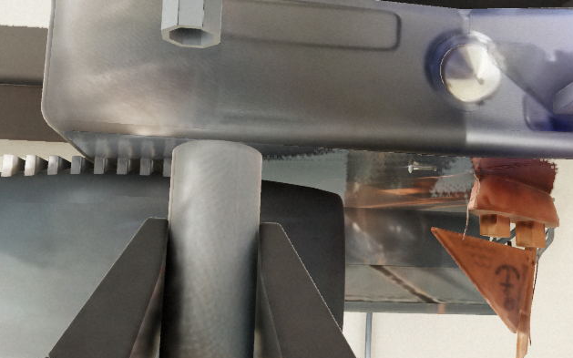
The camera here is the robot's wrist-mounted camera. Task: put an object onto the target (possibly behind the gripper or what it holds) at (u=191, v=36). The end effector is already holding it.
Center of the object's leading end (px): (217, 155)
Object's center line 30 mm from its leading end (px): (209, 314)
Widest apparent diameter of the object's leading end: 89 px
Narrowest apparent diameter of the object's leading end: 29 px
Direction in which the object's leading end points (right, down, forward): [0.02, -0.96, 0.29]
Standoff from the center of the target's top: 26 mm
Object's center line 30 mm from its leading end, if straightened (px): (209, 314)
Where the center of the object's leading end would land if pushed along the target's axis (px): (224, 25)

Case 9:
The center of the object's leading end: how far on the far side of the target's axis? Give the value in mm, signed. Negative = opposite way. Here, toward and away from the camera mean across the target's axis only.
-7

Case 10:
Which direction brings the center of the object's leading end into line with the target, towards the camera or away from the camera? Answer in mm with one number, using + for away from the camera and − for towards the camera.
7

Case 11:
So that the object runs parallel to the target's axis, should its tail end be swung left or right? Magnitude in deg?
Right, 1°

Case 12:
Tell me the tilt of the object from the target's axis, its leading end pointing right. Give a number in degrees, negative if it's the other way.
1

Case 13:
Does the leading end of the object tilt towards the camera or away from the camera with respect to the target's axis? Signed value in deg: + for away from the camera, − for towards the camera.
8

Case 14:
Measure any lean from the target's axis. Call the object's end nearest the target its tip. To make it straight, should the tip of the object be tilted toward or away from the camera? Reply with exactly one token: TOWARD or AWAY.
TOWARD
